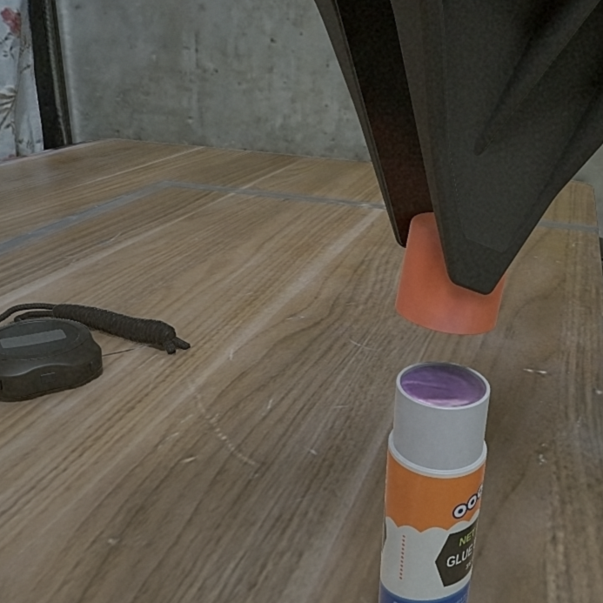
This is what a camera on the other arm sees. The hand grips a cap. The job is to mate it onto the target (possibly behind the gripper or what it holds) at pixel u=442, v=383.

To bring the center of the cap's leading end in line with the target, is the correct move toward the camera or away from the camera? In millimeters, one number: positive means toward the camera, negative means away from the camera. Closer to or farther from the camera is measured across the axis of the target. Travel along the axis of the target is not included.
9.9

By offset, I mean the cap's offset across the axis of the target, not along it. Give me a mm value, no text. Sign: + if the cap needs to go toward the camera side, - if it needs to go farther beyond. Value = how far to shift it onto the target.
9.9

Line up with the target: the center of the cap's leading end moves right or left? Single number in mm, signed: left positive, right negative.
-1.1

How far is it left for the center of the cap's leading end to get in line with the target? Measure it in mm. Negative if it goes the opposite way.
-1.1

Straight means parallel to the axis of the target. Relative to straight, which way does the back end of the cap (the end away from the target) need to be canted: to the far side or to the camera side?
Camera side

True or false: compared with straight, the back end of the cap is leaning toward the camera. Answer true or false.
false

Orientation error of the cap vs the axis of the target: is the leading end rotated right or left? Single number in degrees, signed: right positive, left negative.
-6

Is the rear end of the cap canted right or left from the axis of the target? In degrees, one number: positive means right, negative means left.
6

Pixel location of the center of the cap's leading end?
[445, 313]

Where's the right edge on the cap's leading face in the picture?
[495, 323]

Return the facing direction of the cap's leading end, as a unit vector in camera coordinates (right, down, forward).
[-0.13, 0.93, 0.34]

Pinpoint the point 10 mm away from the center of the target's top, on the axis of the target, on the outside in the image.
[446, 349]

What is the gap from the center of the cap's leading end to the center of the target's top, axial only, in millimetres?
15.5 mm

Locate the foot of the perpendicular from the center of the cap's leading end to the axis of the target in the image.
[448, 329]

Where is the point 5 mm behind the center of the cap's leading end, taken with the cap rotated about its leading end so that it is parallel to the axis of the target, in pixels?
[446, 296]

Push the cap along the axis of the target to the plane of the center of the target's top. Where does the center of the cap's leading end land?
[440, 364]
